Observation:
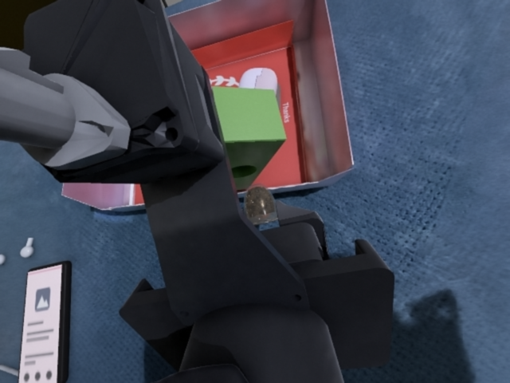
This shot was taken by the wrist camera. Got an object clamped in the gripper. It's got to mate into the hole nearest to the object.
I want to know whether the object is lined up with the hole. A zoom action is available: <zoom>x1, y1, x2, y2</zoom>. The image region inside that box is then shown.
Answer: <zoom>180, 130, 300, 250</zoom>
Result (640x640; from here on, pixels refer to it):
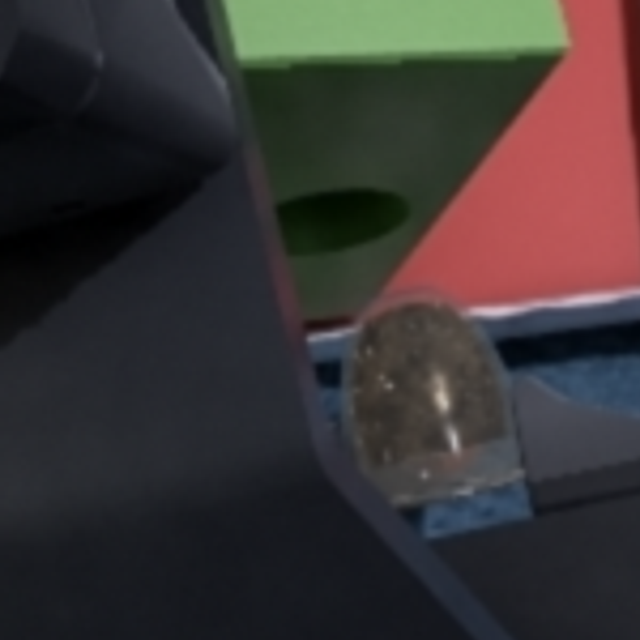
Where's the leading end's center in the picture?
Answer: (401, 295)
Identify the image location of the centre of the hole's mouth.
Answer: (325, 225)
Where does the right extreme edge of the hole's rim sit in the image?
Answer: (411, 208)
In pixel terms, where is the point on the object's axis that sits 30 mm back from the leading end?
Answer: (441, 467)
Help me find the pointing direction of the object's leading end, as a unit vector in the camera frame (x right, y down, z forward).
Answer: [-0.22, -0.97, 0.12]
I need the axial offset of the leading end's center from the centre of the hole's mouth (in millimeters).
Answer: 15.3 mm
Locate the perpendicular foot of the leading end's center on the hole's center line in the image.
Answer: (341, 307)
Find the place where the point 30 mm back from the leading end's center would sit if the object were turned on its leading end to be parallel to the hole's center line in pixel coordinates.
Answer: (436, 468)
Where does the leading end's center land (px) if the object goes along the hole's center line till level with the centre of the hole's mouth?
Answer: (385, 213)
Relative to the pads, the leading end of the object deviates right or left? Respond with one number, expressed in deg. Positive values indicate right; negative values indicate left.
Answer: 0
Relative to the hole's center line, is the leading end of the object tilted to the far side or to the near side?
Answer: Near side
